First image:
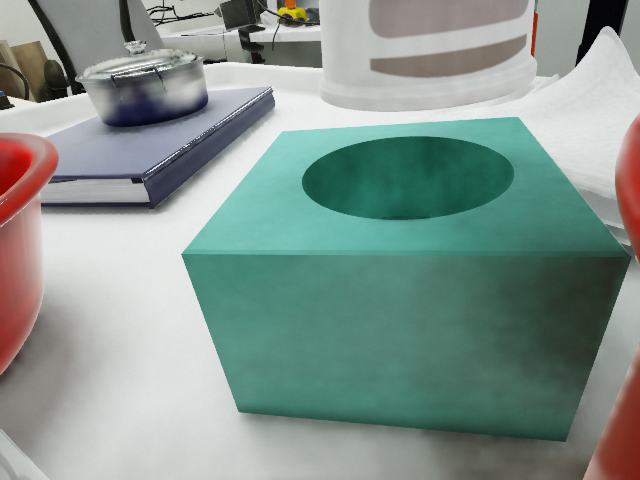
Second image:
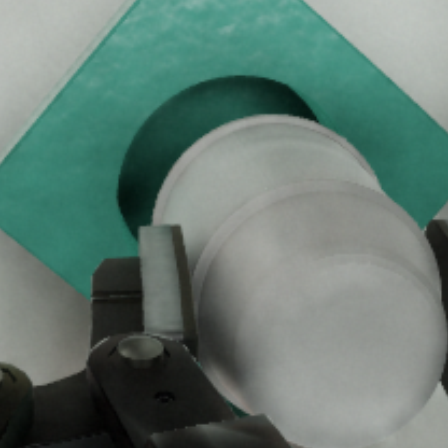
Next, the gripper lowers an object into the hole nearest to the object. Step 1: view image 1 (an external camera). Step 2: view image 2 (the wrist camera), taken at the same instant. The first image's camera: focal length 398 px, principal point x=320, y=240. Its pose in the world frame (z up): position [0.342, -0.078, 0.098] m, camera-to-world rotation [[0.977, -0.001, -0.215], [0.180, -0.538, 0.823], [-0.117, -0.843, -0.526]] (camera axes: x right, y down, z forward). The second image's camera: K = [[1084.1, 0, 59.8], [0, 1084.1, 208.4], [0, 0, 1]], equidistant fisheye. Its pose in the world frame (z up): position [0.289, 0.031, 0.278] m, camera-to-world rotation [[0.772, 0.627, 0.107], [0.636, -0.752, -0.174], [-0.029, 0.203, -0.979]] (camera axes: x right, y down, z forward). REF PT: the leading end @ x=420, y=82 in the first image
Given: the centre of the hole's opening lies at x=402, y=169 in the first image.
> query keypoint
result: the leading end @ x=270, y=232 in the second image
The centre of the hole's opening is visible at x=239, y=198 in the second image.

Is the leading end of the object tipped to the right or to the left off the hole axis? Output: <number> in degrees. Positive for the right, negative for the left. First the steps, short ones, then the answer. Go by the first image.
Leading end at x=420, y=82
10 mm back along its center line: x=420, y=32
If it were straight, that would be at x=421, y=32
The difference has a component of 0.6 px to the left
At about 4.95 px/mm, that's 0.6 / 4.95 = 0.1 mm
Its tail end leans asin(0.1 / 10) = 1° that way, so its leading end points to the right
Final answer: 1
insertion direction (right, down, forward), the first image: [0.12, 0.84, 0.53]
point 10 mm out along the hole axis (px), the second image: x=246, y=208
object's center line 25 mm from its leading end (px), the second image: x=291, y=266
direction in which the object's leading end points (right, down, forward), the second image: [0.04, -0.20, 0.98]
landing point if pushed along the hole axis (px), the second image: x=254, y=210
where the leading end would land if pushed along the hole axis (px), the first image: x=419, y=168
